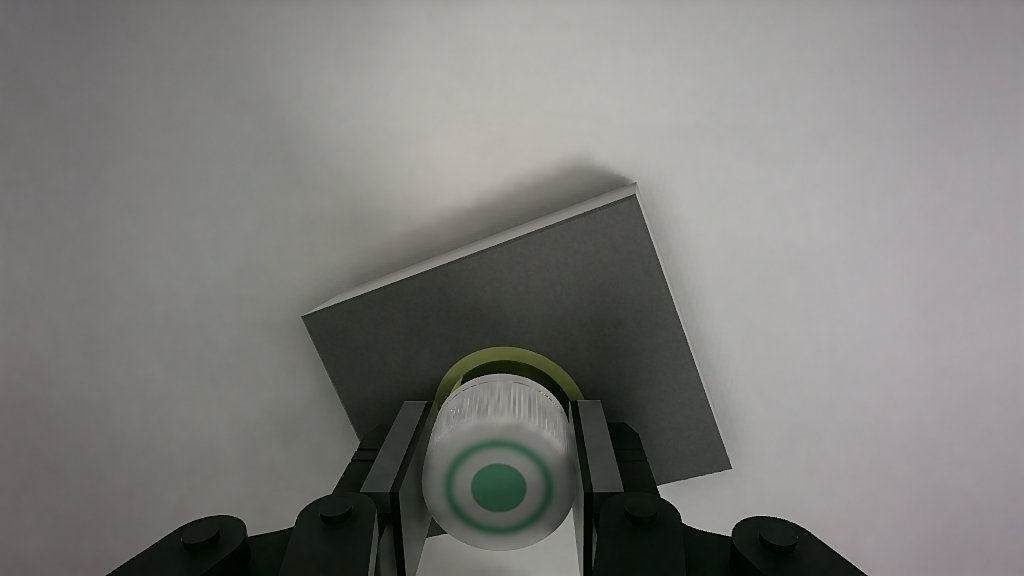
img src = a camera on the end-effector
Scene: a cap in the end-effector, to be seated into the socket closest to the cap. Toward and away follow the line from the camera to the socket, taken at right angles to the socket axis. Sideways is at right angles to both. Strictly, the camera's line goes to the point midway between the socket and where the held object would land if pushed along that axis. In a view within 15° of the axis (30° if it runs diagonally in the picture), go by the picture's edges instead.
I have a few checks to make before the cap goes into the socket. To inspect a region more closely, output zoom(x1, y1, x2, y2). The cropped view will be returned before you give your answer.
zoom(340, 240, 650, 550)
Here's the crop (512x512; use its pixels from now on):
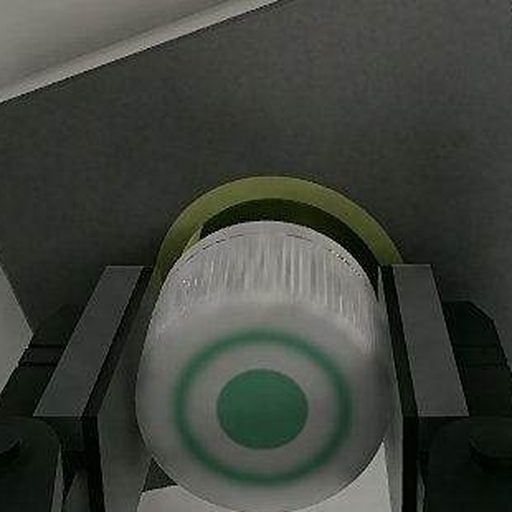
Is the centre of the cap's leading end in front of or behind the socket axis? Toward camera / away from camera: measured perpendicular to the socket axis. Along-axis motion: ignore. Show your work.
Leading end at (267, 322), socket at (280, 301)
Gap along the axis ≈ 12.7 mm
Pushed straight in, it lands at (286, 280)
Its miss has a component of 21.5 px toward the viewer
Scale that way ≈ 6.04 px/mm
Offset = 21.5 / 6.04 = 3.6 mm
=> in front
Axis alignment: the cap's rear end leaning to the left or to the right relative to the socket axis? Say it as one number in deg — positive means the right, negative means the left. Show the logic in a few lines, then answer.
Leading end at (267, 322)
10 mm back along its center line: (264, 364)
If it were straight, that would be at (250, 361)
The difference has a component of 14.2 px to the right
At about 8.04 px/mm, that's 14.2 / 8.04 = 1.8 mm
Its rear end leans asin(1.8 / 10) = 10° that way, so its leading end points to the left
=> 10
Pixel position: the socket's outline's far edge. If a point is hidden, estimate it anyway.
(242, 387)
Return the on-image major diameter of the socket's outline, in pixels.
220
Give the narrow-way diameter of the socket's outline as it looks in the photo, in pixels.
193
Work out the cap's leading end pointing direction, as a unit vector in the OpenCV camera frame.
[0.02, -0.29, 0.96]
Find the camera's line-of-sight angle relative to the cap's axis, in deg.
30
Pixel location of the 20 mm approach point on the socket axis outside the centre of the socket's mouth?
(248, 373)
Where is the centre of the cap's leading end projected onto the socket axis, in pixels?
(261, 344)
